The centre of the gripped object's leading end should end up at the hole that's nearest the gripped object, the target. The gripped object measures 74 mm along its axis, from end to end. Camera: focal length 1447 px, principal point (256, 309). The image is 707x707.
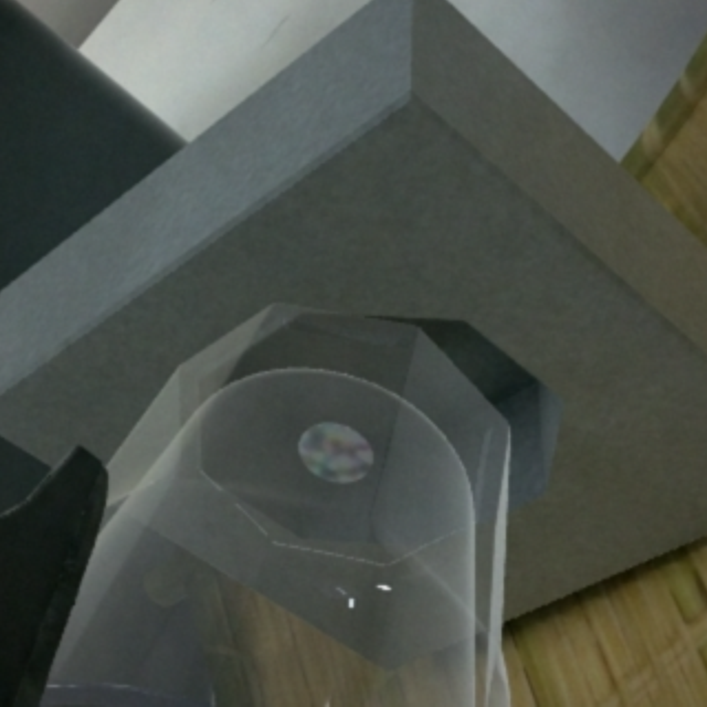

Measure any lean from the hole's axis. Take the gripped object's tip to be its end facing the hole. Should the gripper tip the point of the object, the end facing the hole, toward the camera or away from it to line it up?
Toward the camera
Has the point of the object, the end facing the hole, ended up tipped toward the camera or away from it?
Away from it
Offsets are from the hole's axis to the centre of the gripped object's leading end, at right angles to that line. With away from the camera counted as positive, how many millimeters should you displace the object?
21.8 mm
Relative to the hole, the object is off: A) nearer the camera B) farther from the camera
A
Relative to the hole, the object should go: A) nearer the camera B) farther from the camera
B
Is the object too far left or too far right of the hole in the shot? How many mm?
Left, 5.5 mm
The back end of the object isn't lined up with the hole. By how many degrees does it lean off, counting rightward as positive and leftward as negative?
-10.1°
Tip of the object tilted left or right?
Right
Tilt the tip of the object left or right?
Left
